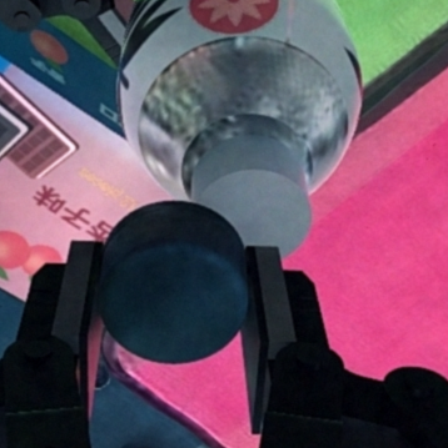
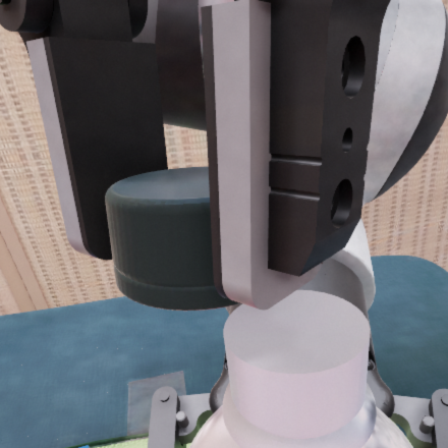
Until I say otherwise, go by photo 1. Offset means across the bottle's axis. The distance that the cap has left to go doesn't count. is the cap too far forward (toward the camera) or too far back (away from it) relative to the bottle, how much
too far back, 3.7 mm

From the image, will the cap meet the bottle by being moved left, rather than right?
No

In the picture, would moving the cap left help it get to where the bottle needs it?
No

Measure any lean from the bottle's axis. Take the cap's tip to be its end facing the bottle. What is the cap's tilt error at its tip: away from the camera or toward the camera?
The tip is off by 5° away from the camera.

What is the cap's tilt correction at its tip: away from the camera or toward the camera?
The tip needs 5° toward the camera.
